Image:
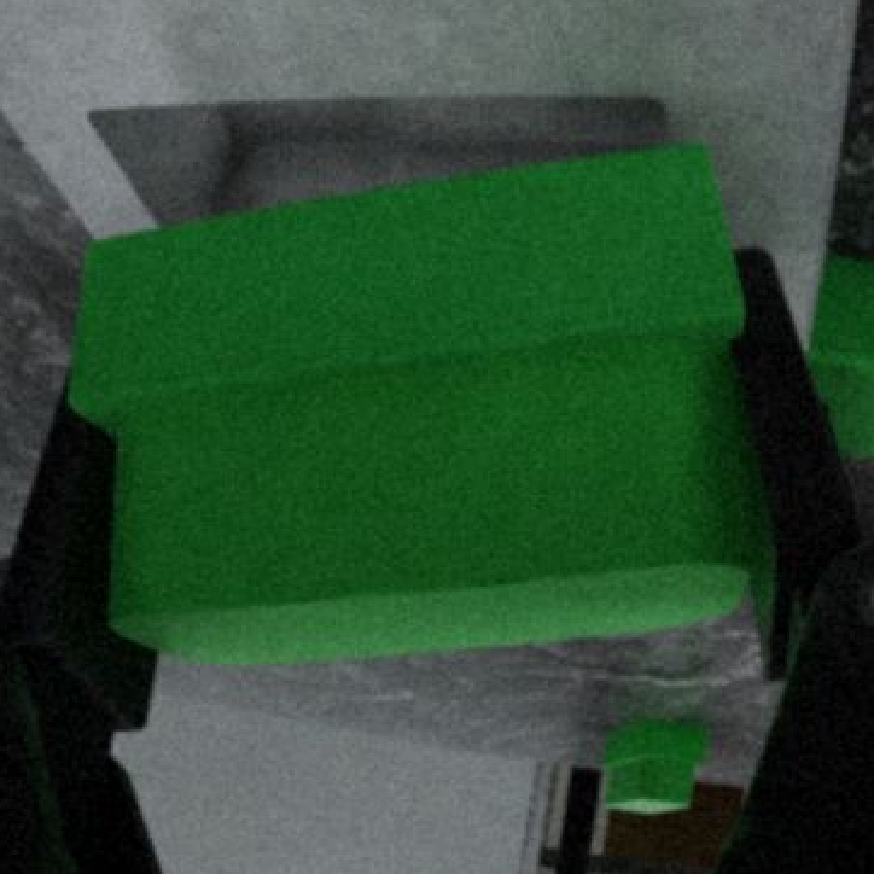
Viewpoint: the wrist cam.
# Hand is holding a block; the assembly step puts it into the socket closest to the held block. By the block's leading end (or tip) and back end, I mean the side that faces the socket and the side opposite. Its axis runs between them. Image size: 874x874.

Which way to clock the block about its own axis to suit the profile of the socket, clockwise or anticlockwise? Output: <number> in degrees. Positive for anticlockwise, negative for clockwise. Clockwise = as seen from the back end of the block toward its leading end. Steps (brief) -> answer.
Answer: Across its leading end, its midline runs from [144, 311] to [706, 227]
Matched to the socket, that would run from [146, 312] to [706, 225]
So it's rolled about 1° clockwise
So: 1
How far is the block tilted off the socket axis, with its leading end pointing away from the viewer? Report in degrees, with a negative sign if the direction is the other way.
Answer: -1
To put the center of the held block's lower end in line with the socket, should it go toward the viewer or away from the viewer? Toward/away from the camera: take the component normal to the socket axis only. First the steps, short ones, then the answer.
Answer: Leading end at [413, 268], socket at [384, 196]
Gap along the axis ≈ 10.2 mm
Pushed straight in, it lands at [430, 194]
Its miss has a component of 13.6 px toward the viewer
Scale that way ≈ 5.23 px/mm
Offset = 13.6 / 5.23 = 2.6 mm
So: away
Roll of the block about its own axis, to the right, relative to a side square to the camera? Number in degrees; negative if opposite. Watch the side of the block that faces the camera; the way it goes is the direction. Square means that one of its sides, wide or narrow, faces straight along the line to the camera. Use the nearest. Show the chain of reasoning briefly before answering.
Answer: Across its leading end, its midline runs from [144, 311] to [706, 227]
Square to the camera, that would run from [126, 285] to [700, 257]
So it's rolled about 11° to the left
So: -11
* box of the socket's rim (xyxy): [82, 97, 673, 288]
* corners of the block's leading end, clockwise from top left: [81, 242], [709, 139], [703, 297], [196, 367]
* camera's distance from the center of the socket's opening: 12.4 cm
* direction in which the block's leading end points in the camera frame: [-0.06, -0.91, 0.41]
